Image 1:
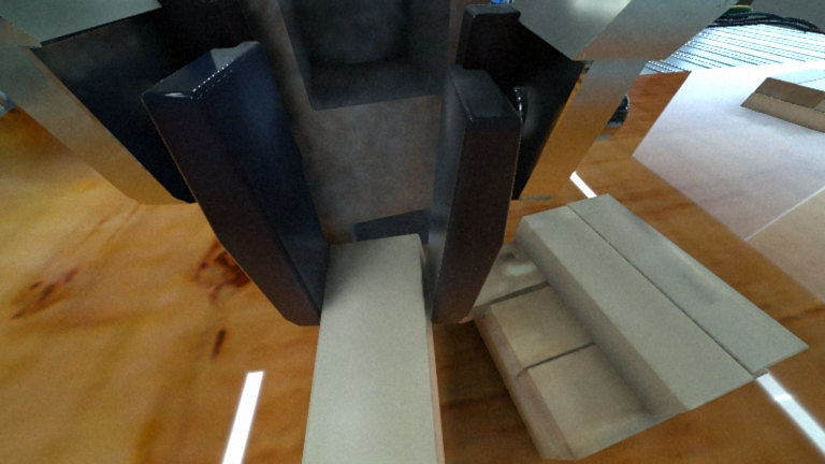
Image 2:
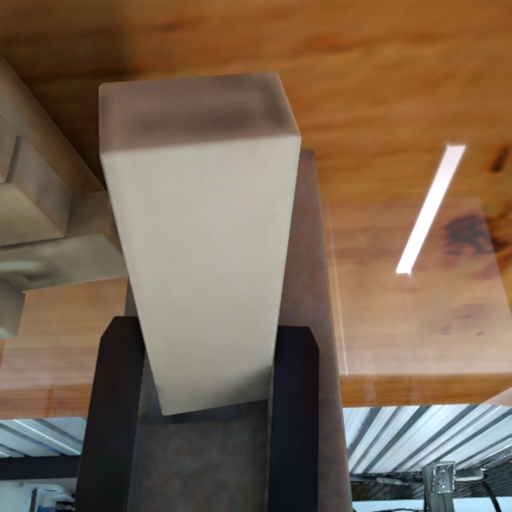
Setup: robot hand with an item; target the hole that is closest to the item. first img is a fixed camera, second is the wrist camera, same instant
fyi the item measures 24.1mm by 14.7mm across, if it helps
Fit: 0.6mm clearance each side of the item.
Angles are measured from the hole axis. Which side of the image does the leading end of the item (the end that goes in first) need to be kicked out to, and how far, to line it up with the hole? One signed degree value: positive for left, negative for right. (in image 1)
13°
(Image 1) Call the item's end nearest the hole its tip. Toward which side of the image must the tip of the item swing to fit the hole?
Left
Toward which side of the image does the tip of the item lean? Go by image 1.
Right
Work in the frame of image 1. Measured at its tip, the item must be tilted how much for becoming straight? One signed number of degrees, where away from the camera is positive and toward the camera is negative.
+9°
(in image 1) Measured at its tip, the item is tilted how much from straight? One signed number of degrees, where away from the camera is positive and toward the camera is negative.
-9°
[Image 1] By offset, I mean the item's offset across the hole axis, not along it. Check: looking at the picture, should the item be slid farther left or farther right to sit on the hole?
Farther right
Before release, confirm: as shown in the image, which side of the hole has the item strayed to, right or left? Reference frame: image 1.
Left
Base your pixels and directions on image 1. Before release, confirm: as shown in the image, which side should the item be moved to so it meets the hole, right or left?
Right
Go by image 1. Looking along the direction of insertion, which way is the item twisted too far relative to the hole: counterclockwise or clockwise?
counterclockwise
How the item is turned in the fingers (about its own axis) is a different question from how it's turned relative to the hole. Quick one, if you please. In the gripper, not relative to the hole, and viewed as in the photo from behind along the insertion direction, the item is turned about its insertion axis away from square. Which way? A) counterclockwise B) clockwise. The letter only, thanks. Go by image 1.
A
